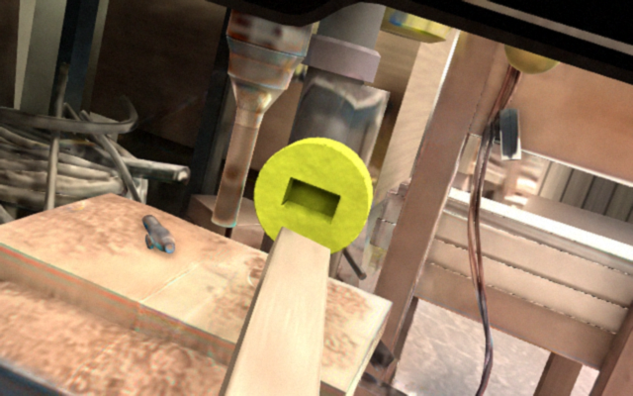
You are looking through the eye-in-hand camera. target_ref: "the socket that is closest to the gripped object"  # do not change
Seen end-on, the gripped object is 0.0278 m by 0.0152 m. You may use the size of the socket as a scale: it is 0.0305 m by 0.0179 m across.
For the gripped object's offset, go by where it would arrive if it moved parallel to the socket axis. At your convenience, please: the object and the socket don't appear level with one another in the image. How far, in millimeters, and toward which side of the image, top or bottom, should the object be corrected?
Toward the top, 18 mm

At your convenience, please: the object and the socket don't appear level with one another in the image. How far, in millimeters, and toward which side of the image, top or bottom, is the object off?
Toward the bottom, 18 mm

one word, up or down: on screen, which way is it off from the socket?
down

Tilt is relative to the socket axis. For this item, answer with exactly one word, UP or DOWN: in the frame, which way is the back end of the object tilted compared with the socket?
DOWN

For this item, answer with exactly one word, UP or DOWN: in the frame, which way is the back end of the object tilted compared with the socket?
DOWN

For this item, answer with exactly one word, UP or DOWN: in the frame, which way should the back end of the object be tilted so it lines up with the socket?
UP

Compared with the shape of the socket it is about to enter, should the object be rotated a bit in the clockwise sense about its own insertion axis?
No

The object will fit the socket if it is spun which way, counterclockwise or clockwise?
counterclockwise

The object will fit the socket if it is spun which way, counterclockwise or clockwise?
counterclockwise

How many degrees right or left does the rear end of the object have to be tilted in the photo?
6° left.

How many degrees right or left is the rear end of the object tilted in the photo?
6° right.

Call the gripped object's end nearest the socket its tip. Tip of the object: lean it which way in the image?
Right
